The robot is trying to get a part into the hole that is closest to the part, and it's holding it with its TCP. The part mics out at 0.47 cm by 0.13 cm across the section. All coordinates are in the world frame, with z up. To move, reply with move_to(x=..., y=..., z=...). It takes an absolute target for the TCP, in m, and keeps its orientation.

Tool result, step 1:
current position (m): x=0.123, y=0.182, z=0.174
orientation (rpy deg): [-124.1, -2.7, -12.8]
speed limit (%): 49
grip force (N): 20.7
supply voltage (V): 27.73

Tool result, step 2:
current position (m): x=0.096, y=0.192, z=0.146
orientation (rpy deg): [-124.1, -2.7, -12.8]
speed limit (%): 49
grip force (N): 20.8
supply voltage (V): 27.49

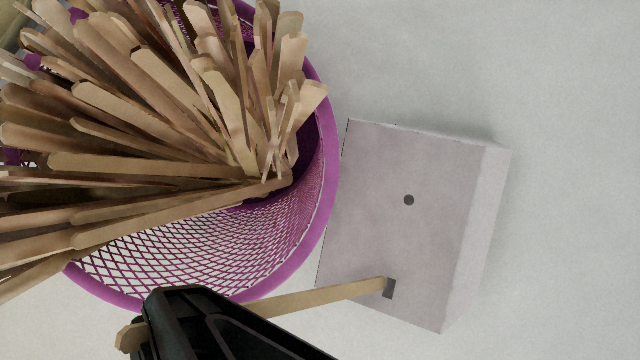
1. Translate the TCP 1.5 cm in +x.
move_to(x=0.111, y=0.192, z=0.146)
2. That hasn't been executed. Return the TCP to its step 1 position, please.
move_to(x=0.123, y=0.182, z=0.174)
